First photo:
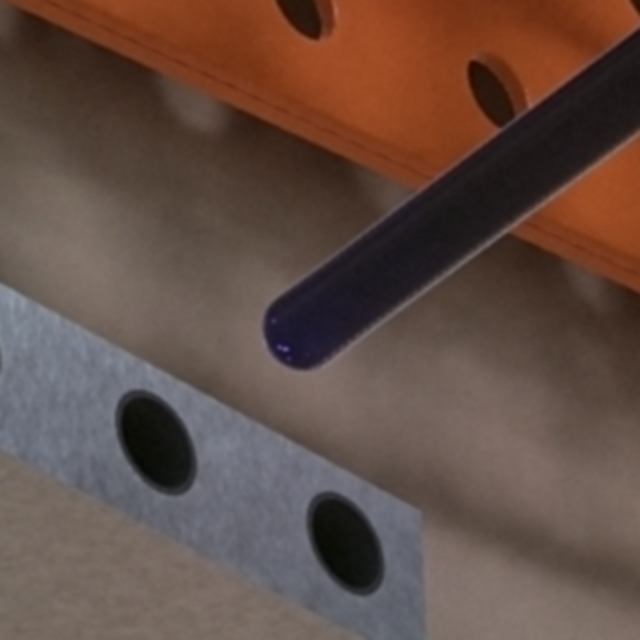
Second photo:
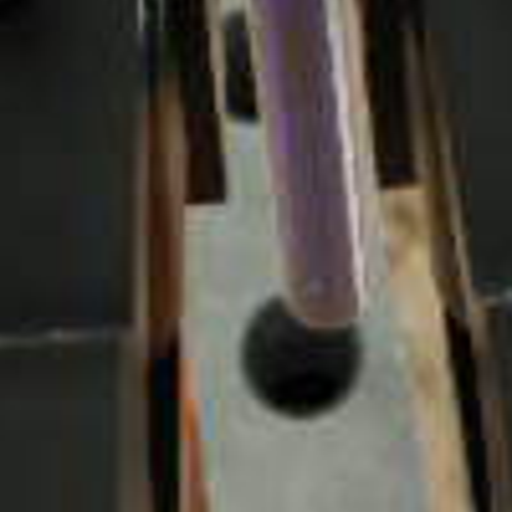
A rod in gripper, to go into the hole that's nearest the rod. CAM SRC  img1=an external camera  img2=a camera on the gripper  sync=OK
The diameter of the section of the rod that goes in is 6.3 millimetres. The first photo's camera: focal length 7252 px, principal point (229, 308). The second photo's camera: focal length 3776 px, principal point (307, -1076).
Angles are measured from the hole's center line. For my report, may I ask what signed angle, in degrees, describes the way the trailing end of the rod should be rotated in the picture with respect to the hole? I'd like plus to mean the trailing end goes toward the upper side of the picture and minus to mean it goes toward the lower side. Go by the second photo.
-8°

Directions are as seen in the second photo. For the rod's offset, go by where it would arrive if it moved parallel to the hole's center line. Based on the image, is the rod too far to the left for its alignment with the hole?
No
